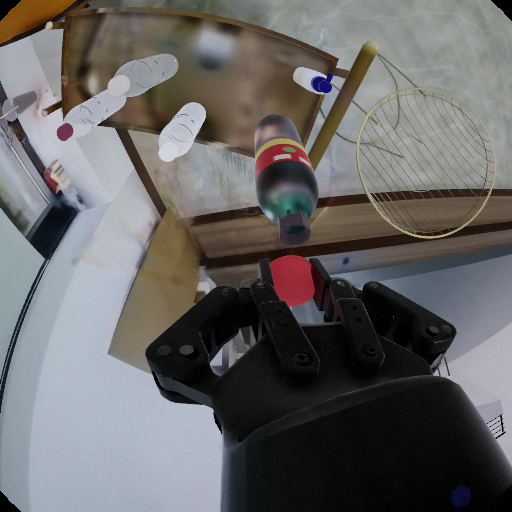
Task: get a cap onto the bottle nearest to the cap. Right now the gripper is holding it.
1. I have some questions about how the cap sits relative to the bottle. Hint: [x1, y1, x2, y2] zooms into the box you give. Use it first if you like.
[210, 210, 330, 330]
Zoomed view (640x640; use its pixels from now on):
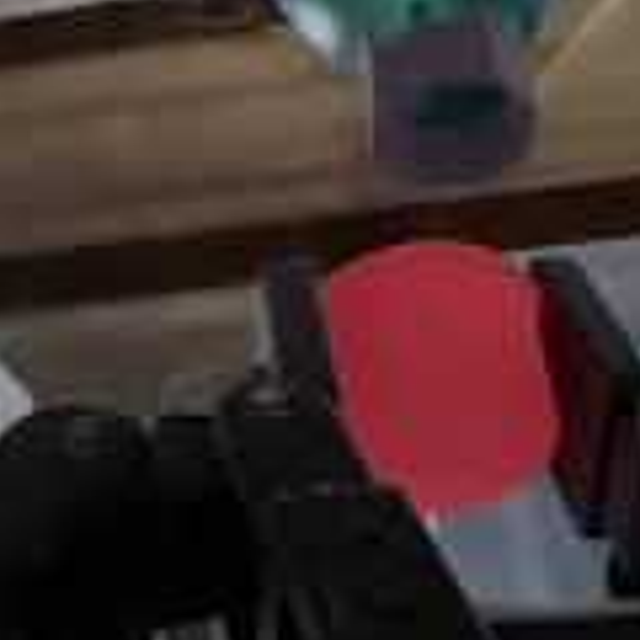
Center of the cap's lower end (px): [420, 325]
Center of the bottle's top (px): [453, 135]
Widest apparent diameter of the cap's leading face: 248 px
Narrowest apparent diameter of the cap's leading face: 158 px
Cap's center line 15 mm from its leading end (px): [434, 417]
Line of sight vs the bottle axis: 47°
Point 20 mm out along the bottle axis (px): [471, 238]
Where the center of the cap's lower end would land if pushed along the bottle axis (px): [396, 141]
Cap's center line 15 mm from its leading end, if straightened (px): [432, 422]

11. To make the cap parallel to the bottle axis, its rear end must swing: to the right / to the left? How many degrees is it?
1° left

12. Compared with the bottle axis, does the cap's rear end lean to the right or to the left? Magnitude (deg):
1° right

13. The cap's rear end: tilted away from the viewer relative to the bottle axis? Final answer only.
No

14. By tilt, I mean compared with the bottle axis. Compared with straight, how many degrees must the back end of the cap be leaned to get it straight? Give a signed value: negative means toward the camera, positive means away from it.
+4°

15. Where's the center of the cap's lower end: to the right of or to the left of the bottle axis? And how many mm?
9 mm left
